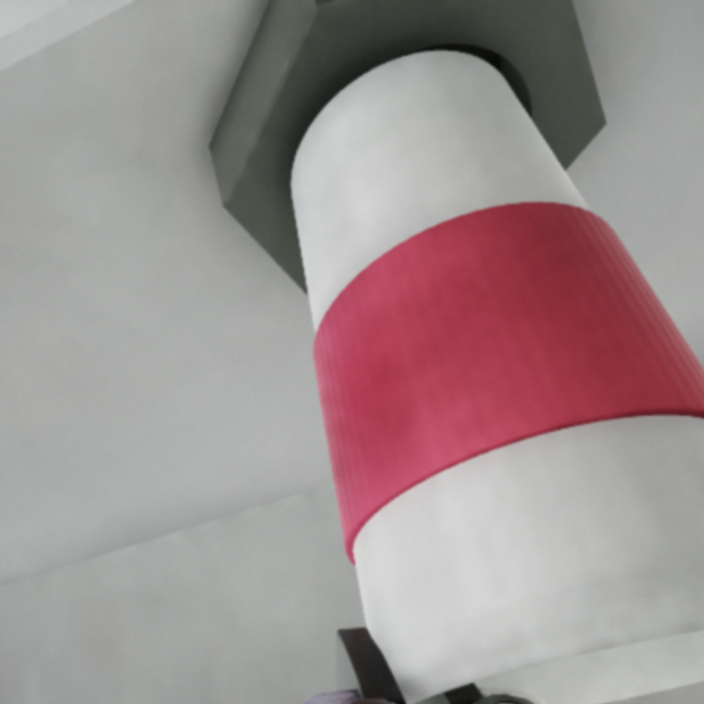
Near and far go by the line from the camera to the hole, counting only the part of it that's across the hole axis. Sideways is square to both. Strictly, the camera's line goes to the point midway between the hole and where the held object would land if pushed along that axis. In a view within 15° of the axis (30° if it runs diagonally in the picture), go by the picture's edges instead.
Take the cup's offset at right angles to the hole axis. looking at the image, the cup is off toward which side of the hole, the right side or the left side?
the left side
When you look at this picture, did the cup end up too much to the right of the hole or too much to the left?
left
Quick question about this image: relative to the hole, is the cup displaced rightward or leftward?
It's displaced leftward.
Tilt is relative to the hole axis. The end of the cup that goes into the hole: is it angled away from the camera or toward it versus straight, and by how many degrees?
Toward the camera, 3.4°
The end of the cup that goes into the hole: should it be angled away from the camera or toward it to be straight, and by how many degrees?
Away from the camera, 3.4°
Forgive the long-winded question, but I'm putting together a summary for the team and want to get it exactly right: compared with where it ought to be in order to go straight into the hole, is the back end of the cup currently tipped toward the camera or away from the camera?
Away
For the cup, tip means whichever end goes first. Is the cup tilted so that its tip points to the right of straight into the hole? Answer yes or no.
yes
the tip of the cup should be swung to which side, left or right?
left
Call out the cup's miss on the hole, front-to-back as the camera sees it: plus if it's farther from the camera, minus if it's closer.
-7.4 mm
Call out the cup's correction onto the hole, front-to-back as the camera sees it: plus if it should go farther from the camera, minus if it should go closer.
+7.4 mm
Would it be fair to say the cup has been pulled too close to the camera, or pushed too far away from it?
pulled
